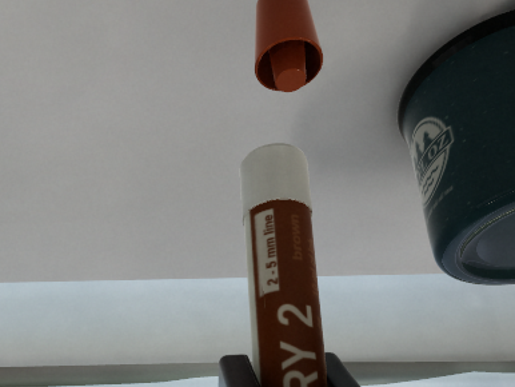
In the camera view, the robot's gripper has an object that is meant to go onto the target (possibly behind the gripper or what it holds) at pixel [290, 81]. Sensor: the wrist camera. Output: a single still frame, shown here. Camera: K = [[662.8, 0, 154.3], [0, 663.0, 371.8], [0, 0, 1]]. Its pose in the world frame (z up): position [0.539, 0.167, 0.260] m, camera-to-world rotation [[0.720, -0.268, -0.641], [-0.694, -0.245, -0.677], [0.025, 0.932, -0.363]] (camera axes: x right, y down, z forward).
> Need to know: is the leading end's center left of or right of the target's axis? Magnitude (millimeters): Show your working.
Leading end at (272, 163), target at (290, 81)
Gap along the axis ≈ 25.9 mm
Pushed straight on, it lands at (264, 87)
Its miss has a component of 26.9 px left
Scale that way ≈ 3.73 px/mm
Offset = 26.9 / 3.73 = 7.2 mm
=> 7.2 mm left
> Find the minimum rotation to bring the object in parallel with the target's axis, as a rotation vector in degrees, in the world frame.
[-1, 2, 0]
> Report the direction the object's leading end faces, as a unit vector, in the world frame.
[0.03, 0.01, -1.00]
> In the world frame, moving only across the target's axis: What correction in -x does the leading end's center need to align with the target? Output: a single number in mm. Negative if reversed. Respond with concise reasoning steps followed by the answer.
Move right ≈ 7.2 mm, along [0.87, -0.49, 0.00]
Move away from the camera ≈ -0.2 mm, along [-0.49, -0.87, 0.00]
x: 7.2 × 0.87 + -0.2 × -0.49 = 6.4 mm
=> -6.4
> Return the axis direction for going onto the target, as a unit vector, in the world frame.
[0.00, 0.00, -1.00]
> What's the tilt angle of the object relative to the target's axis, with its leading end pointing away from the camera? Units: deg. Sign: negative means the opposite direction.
-1
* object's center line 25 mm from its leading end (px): (279, 247)
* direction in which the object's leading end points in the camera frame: [-0.01, -0.94, 0.34]
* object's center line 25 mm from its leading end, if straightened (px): (281, 245)
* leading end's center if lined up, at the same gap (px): (300, 158)
